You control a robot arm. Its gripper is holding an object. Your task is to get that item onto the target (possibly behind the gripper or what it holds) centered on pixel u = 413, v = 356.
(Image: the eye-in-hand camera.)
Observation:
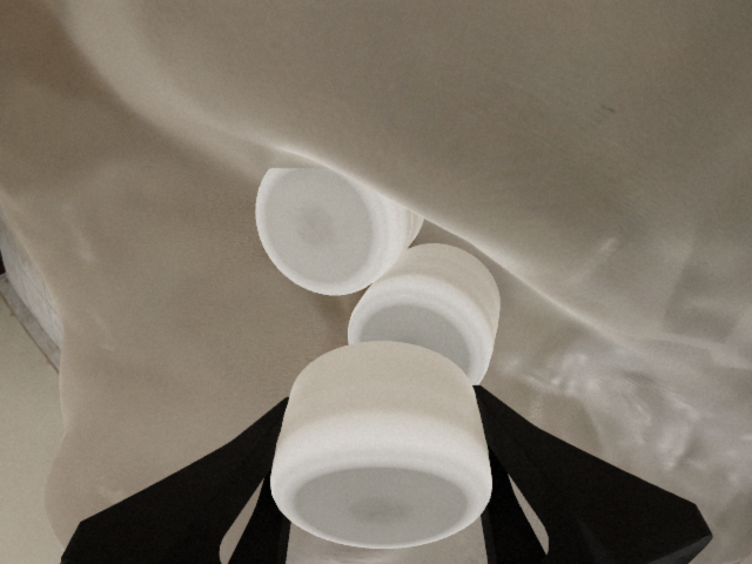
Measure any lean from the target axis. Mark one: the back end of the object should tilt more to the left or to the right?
left

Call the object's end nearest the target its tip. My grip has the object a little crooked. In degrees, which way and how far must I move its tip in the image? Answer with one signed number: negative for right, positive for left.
-18°

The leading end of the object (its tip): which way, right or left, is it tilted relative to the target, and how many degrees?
Left, 18°

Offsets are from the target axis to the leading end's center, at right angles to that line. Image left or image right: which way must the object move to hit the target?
Image right

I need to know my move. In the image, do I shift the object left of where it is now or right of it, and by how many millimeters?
Right of it, 0.8 mm

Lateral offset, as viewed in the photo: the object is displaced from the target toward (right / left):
Left
